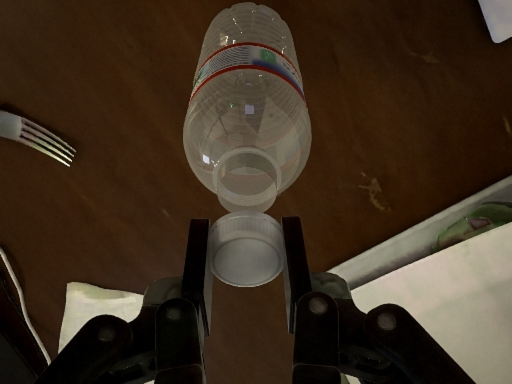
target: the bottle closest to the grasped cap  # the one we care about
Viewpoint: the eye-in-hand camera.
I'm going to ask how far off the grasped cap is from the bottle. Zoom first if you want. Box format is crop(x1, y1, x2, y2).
crop(170, 130, 350, 310)
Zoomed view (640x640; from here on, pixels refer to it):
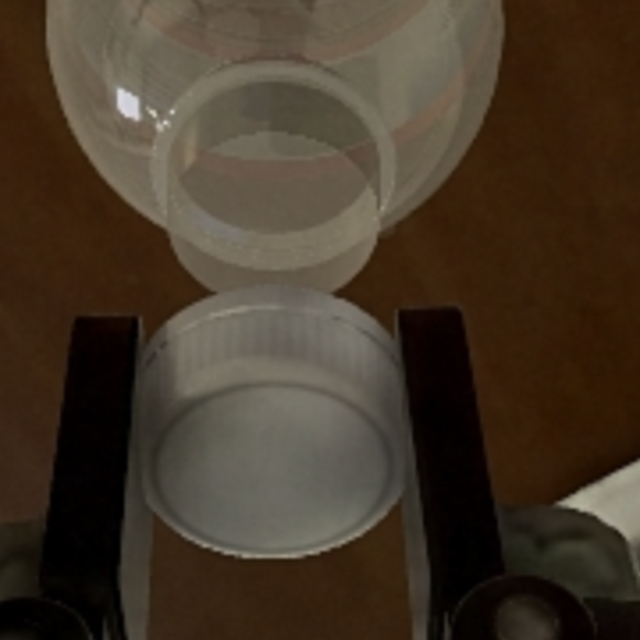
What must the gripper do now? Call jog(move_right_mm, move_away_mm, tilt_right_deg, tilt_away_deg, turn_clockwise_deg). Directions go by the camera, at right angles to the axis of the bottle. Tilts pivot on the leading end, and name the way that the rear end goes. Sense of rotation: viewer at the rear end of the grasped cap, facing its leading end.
jog(0.0, -4.0, -1, -3, 0)
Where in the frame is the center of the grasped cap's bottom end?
(271, 389)
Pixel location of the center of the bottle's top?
(273, 222)
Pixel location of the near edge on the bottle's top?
(274, 130)
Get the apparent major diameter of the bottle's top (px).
215
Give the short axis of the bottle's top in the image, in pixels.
176
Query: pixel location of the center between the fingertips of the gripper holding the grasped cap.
(271, 372)
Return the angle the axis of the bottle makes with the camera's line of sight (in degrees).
35
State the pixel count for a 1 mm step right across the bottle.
8.7
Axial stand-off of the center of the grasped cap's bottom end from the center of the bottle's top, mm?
24.9 mm
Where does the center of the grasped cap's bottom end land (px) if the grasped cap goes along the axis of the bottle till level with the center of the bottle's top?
(273, 251)
